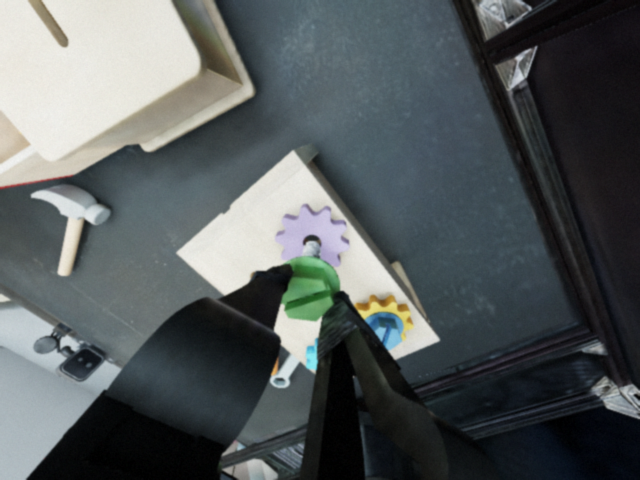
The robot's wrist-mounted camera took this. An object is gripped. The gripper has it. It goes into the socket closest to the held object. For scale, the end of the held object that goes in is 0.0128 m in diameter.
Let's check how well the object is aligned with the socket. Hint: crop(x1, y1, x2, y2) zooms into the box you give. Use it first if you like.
crop(250, 200, 350, 300)
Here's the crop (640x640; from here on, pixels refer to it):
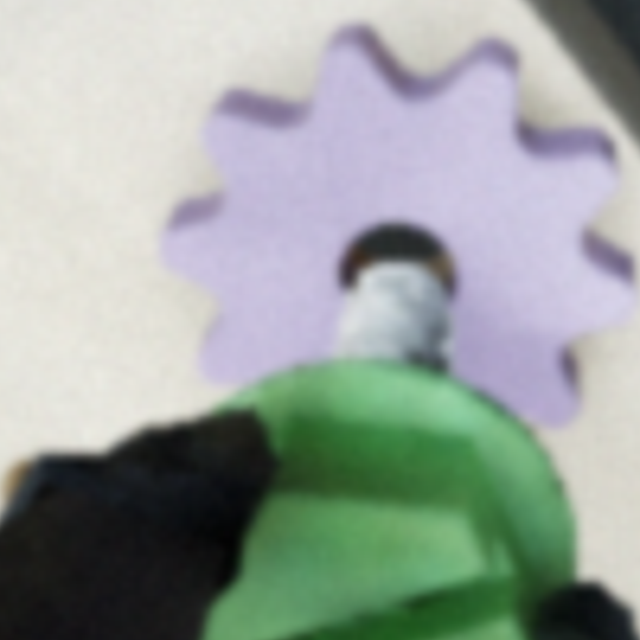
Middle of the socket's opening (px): (398, 277)
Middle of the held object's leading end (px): (397, 305)
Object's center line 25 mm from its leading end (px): (380, 412)
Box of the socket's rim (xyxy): [339, 223, 457, 329]
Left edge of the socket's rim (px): (339, 266)
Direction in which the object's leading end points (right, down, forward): [0.03, -0.38, 0.93]
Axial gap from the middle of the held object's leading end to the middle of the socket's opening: 2 mm
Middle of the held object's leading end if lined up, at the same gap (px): (396, 285)
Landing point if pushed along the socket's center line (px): (399, 296)
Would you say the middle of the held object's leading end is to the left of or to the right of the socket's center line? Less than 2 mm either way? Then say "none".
none
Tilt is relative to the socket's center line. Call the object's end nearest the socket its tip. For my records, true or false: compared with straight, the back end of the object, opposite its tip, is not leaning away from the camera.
True
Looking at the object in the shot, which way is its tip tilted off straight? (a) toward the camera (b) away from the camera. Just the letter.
b
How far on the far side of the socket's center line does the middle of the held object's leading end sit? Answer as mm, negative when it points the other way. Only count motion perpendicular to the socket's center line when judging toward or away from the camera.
2
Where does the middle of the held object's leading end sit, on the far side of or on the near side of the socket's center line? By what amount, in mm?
2 mm to the far side
